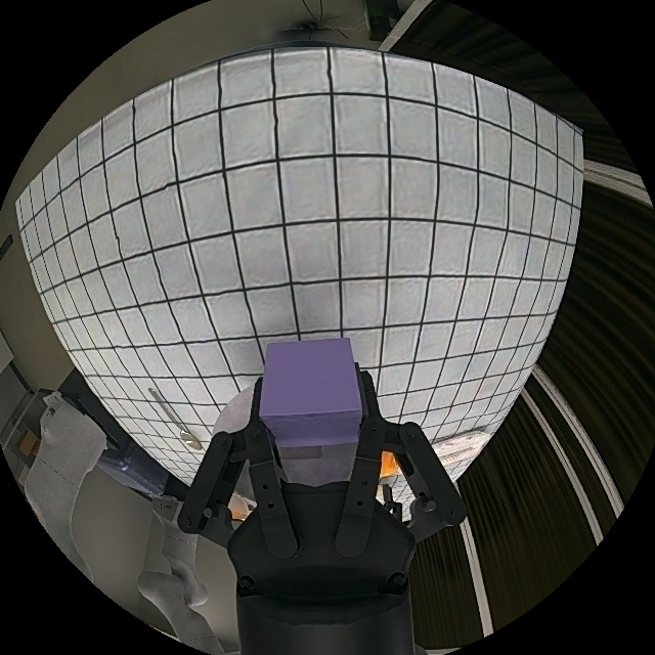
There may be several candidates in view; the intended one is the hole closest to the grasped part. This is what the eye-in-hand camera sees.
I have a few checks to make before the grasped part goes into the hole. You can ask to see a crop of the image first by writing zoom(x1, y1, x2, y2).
zoom(170, 280, 460, 570)
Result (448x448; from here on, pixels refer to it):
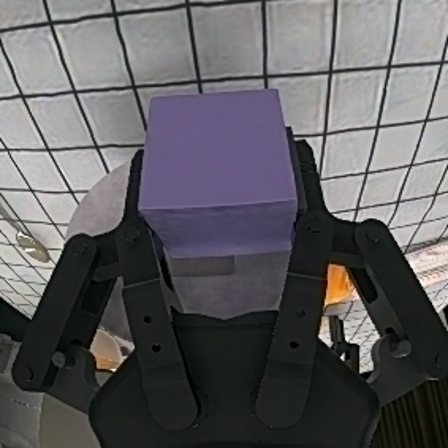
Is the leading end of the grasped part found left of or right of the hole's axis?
right
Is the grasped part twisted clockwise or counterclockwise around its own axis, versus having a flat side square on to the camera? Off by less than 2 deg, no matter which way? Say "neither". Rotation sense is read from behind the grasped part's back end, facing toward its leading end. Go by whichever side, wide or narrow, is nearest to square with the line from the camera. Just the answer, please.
clockwise
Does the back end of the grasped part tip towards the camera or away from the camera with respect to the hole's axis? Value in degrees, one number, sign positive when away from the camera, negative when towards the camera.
-10
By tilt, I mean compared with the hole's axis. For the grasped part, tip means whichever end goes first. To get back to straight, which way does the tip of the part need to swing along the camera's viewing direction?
Toward the camera
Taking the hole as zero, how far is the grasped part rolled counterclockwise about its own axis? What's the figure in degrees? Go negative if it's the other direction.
0
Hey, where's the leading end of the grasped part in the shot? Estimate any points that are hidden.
(229, 207)
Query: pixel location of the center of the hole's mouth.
(176, 230)
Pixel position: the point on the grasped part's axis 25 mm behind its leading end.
(224, 178)
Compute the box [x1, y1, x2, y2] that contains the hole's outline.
[115, 186, 235, 276]
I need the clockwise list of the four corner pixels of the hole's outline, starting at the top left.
(129, 192), (230, 186), (235, 274), (115, 276)
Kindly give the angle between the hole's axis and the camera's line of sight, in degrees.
35
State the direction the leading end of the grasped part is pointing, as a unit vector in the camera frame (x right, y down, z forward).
[0.05, 0.73, 0.69]
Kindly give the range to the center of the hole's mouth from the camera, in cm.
17.9 cm
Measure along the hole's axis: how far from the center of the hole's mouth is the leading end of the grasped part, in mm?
13 mm
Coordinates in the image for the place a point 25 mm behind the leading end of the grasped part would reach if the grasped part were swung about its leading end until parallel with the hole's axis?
(223, 170)
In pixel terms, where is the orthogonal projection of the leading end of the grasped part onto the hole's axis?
(170, 215)
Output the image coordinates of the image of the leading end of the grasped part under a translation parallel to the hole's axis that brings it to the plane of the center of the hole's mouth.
(231, 223)
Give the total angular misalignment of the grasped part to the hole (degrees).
10
